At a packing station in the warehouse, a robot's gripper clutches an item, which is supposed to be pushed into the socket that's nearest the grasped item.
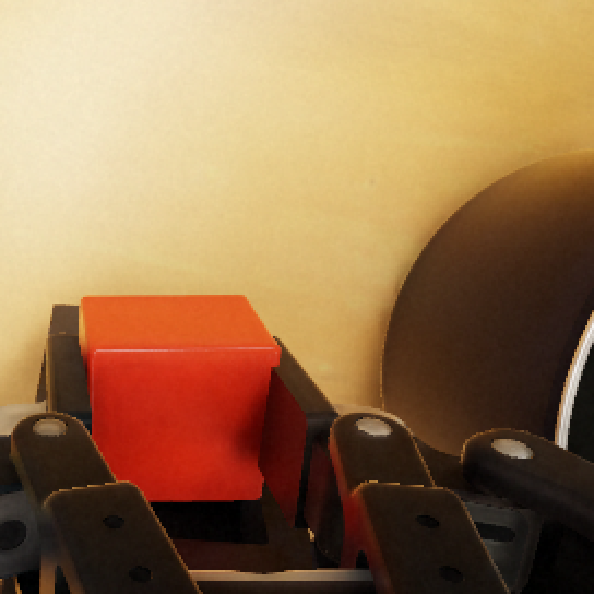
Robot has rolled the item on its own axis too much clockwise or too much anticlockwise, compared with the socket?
anticlockwise
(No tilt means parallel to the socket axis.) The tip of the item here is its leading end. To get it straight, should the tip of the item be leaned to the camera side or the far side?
Lean it 4° to the far side.
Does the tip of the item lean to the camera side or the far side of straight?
It leans to the camera side, by 4°.
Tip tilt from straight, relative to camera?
4° toward the camera.
